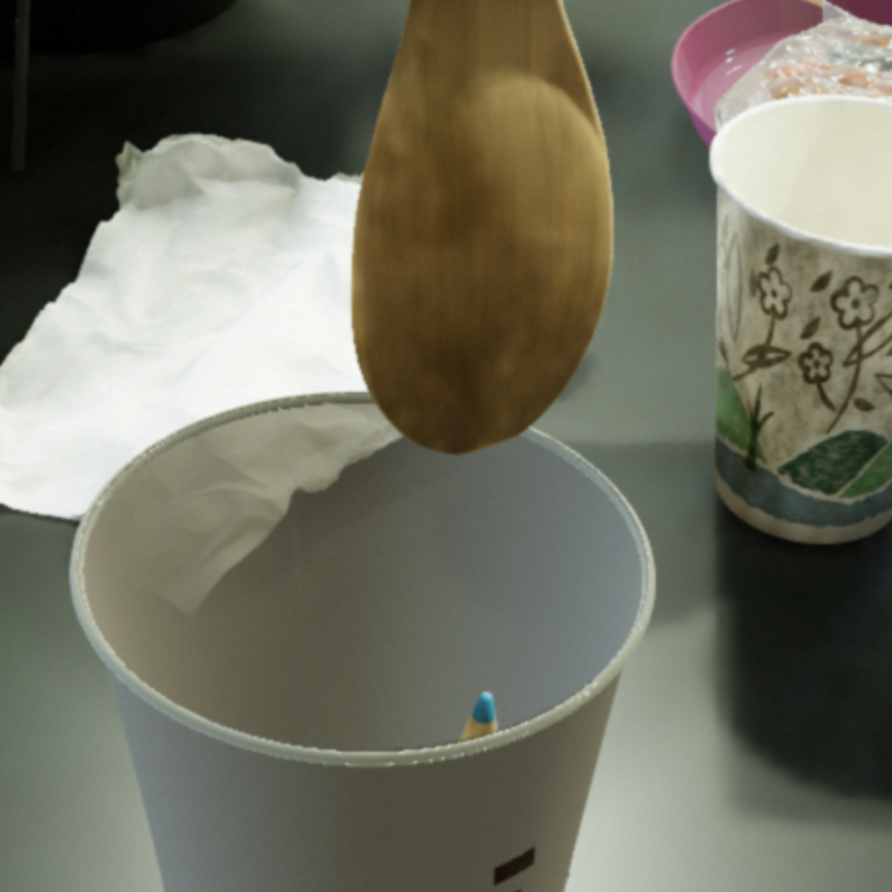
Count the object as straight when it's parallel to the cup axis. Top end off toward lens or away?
toward
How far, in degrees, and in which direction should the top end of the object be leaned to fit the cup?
4° to the right
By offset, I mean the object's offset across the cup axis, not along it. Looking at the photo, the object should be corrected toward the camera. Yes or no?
Yes
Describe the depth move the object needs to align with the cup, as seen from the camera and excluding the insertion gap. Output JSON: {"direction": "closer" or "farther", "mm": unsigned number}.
{"direction": "closer", "mm": 30}
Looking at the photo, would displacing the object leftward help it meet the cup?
Yes
